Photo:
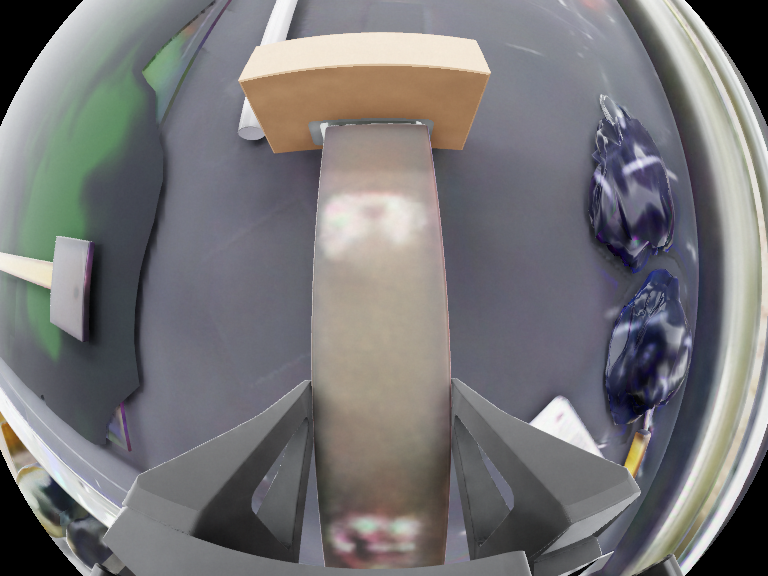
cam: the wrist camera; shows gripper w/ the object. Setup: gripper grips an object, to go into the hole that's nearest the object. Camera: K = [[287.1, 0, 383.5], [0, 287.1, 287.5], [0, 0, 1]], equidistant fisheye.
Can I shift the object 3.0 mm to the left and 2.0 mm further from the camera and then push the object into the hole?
Yes. It's already straight, so go ahead.

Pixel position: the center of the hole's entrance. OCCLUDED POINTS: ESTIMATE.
(371, 131)

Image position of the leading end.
(376, 132)

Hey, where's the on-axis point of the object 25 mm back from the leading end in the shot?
(377, 169)

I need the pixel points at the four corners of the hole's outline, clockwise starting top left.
(319, 123), (422, 121), (419, 141), (324, 142)

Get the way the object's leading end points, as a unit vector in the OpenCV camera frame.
[-0.02, -0.97, 0.23]

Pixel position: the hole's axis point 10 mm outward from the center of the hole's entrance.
(370, 144)

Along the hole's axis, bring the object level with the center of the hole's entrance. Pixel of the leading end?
(376, 128)
